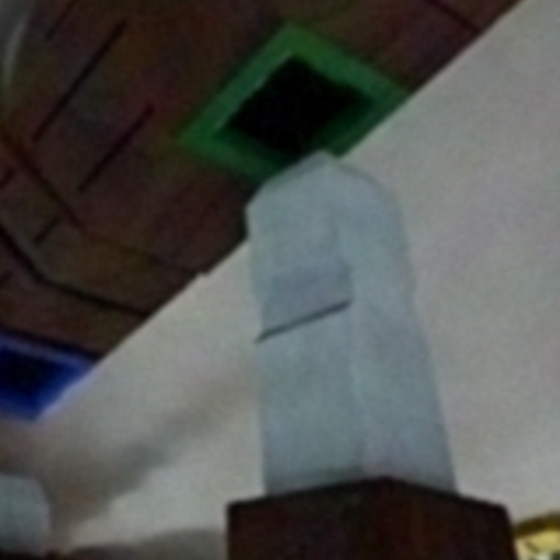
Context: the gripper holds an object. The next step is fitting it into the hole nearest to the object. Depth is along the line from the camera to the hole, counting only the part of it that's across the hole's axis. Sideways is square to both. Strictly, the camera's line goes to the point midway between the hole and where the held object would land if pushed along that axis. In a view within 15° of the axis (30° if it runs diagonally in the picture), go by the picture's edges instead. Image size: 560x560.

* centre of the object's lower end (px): (318, 178)
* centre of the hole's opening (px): (293, 118)
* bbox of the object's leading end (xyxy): [254, 142, 383, 209]
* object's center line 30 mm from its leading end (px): (354, 456)
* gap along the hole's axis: 10.4 mm
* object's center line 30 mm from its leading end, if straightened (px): (414, 431)
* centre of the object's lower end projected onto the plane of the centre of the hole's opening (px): (295, 118)
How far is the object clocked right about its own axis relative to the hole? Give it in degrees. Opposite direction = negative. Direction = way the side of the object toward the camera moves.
1
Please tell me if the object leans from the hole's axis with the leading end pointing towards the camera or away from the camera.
towards
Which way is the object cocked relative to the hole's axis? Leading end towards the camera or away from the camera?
towards
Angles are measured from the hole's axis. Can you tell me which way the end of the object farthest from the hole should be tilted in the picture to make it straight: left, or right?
Right
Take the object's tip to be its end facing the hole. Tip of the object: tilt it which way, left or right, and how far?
11° to the left
